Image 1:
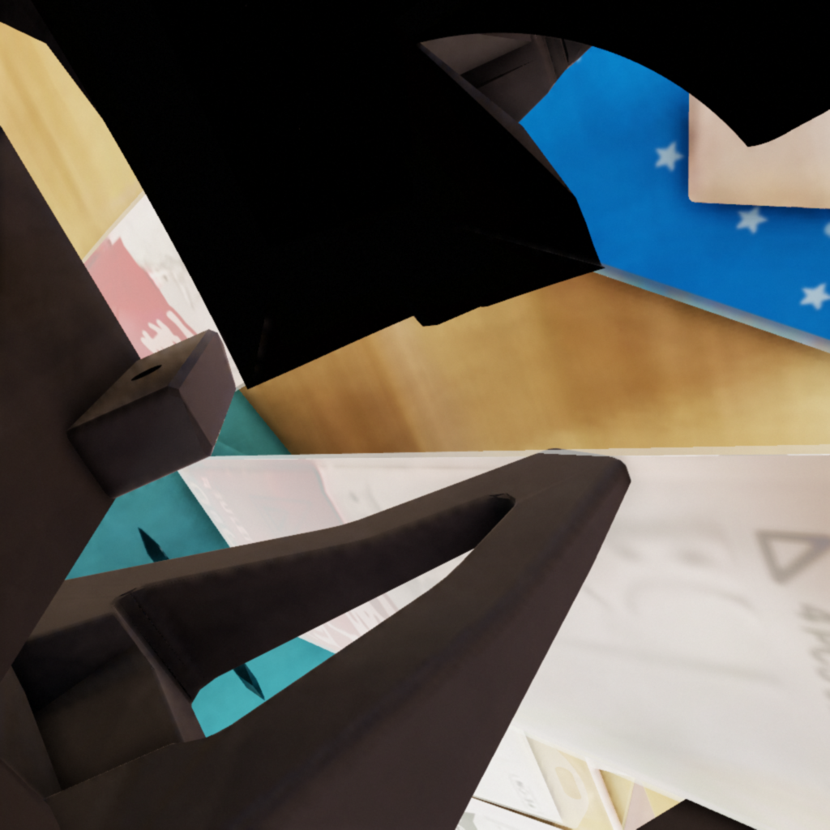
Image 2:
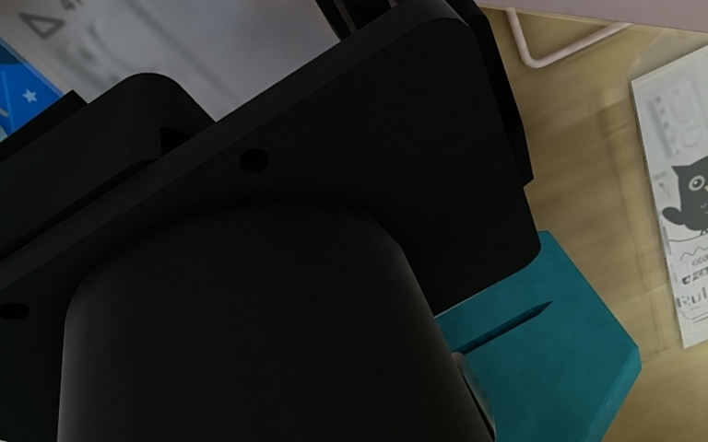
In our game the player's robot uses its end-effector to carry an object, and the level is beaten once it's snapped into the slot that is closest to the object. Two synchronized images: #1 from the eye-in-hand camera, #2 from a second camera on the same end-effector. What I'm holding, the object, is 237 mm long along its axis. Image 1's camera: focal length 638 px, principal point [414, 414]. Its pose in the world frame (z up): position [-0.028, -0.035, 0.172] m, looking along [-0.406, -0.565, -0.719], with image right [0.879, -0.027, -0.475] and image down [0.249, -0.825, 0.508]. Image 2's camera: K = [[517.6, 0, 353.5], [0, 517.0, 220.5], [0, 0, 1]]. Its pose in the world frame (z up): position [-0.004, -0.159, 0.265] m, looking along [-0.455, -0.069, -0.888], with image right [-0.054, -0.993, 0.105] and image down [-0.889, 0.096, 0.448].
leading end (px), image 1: [231, 549]
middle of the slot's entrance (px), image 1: [204, 618]
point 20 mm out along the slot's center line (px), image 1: [218, 635]
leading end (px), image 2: [427, 323]
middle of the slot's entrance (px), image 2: [473, 344]
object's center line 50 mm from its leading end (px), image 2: [381, 269]
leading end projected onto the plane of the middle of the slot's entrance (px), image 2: [428, 324]
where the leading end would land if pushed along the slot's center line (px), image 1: [230, 549]
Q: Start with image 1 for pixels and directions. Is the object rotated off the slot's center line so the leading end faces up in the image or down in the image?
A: down
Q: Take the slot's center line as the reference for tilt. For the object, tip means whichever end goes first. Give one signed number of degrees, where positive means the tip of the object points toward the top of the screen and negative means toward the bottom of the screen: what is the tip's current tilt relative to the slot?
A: -5
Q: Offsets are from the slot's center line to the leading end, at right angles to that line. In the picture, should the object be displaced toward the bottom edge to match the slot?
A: Yes
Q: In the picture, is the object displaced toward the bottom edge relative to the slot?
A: No
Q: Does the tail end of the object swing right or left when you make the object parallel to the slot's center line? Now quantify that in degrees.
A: left, 7°
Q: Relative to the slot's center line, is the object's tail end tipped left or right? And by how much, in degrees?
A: right, 7°
